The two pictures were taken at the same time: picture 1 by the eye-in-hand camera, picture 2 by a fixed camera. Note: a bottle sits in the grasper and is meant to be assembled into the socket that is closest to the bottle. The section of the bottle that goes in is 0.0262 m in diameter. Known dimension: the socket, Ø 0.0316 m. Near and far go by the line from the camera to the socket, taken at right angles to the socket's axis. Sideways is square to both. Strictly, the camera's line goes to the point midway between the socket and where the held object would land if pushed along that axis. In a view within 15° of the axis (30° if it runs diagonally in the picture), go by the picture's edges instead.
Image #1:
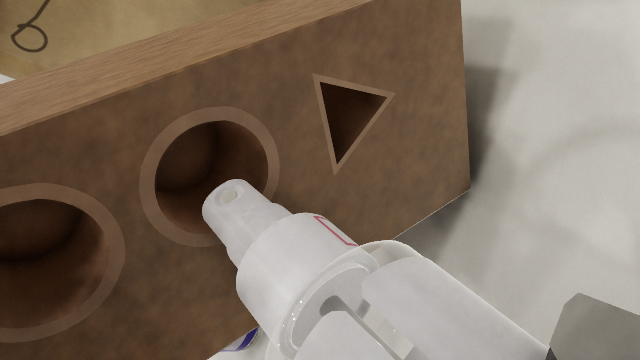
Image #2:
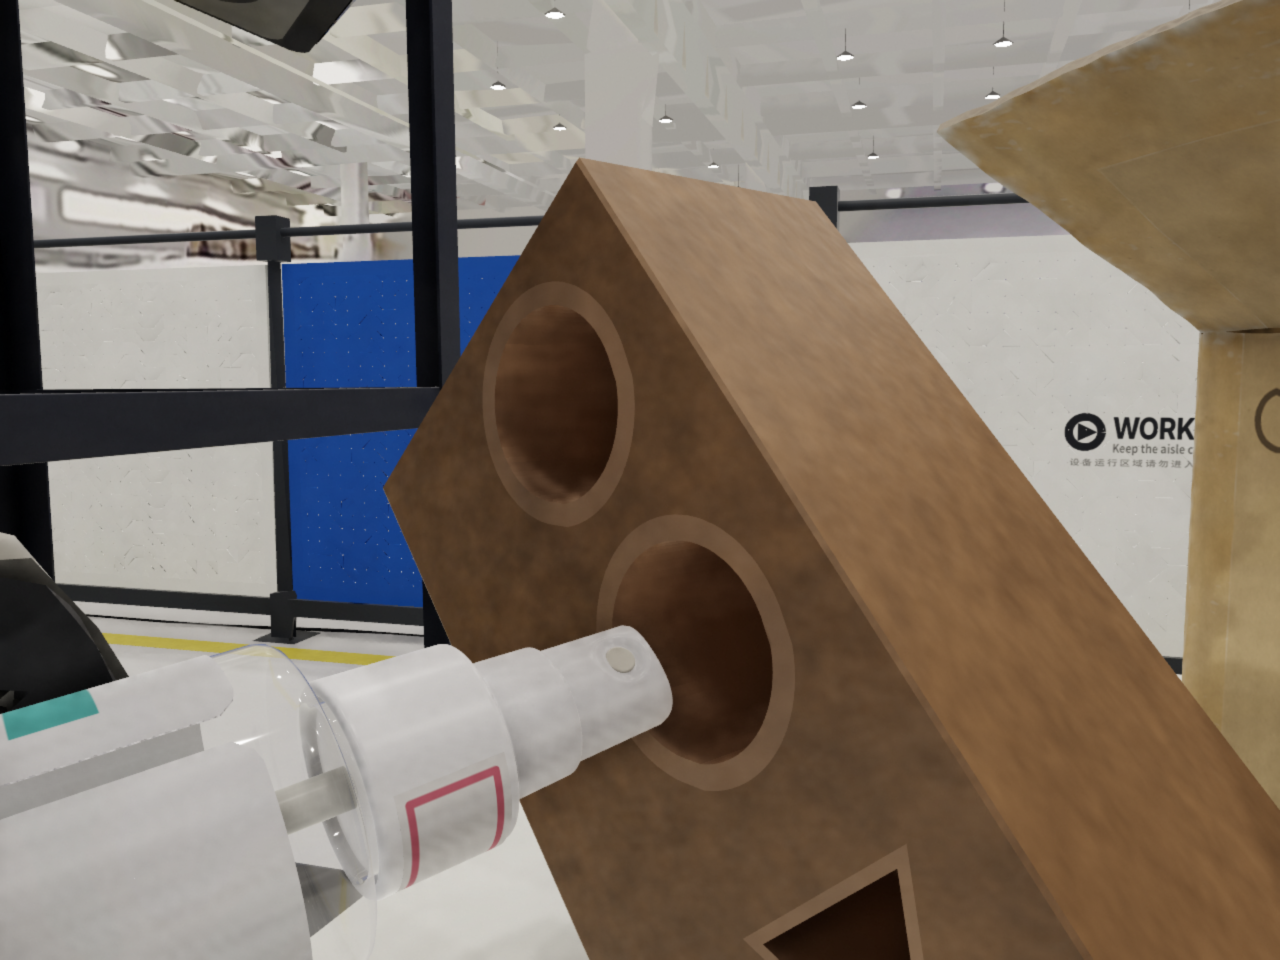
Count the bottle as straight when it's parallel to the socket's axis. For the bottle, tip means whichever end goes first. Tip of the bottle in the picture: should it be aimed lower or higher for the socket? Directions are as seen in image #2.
lower
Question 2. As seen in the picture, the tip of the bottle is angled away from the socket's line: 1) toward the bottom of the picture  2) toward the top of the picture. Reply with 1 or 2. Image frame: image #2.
2
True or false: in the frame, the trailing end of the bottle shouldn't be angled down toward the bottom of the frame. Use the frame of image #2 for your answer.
True
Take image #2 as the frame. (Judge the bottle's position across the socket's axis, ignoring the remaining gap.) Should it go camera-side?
Yes.
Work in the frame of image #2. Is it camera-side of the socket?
No.
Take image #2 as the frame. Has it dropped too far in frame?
Yes
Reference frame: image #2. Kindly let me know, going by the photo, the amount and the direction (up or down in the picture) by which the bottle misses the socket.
Down, 1.4 mm
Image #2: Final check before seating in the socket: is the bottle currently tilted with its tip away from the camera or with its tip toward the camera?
It is tilted with its tip 10.4° toward the camera.
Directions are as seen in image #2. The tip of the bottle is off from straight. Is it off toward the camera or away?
toward
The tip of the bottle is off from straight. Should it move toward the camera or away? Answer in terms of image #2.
away
